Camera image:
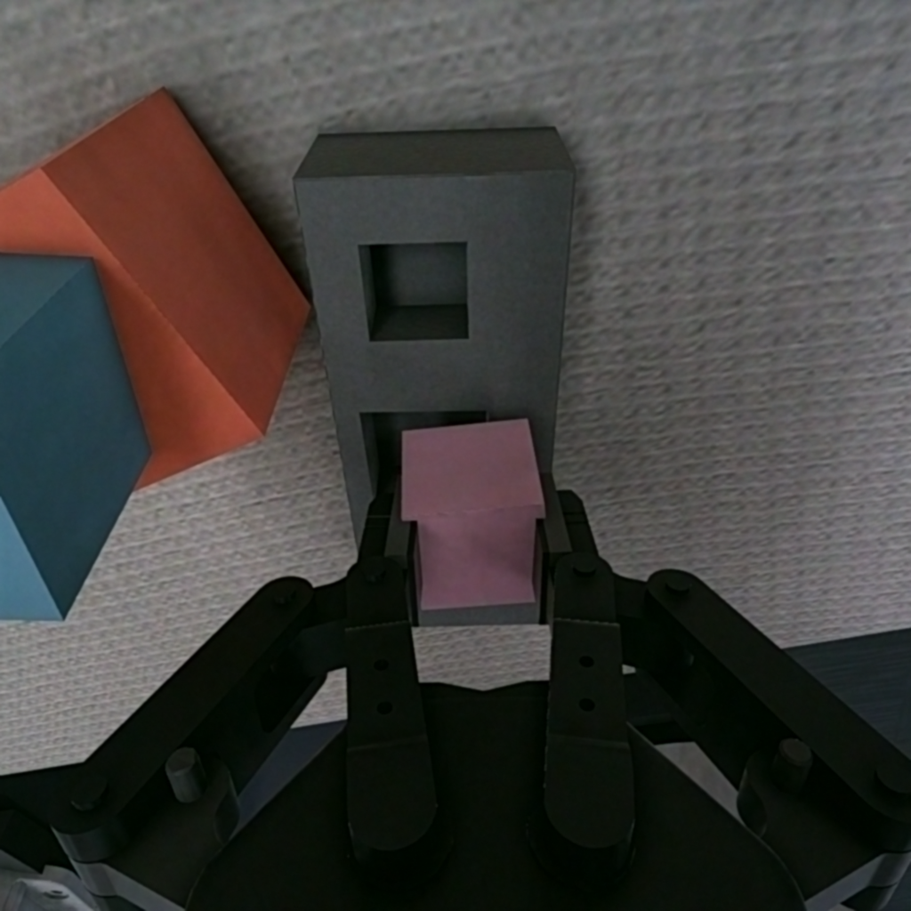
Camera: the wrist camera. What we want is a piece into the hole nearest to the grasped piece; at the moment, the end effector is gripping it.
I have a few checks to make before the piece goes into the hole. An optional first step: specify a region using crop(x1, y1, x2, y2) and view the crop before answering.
crop(300, 310, 660, 670)
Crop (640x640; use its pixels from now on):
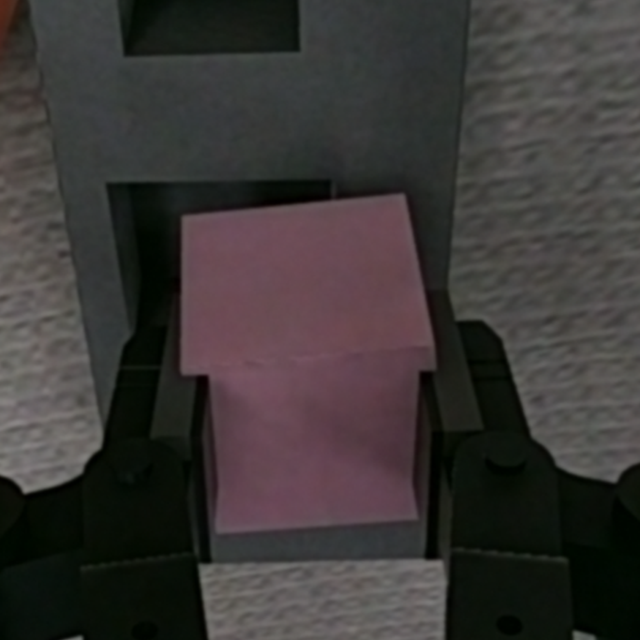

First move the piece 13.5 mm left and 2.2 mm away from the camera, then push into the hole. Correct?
No. Twist the piece 6° clockwise, as seen from its rear end. Then make that move, and slide it straight in.

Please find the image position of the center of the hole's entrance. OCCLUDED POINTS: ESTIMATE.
(227, 269)

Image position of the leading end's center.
(307, 290)

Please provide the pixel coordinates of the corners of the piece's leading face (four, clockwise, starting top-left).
(182, 215), (407, 189), (421, 358), (220, 379)

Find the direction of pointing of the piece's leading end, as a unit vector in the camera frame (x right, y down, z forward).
[0.00, -0.62, 0.79]

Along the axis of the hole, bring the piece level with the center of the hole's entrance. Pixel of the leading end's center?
(306, 259)

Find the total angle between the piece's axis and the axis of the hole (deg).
1°
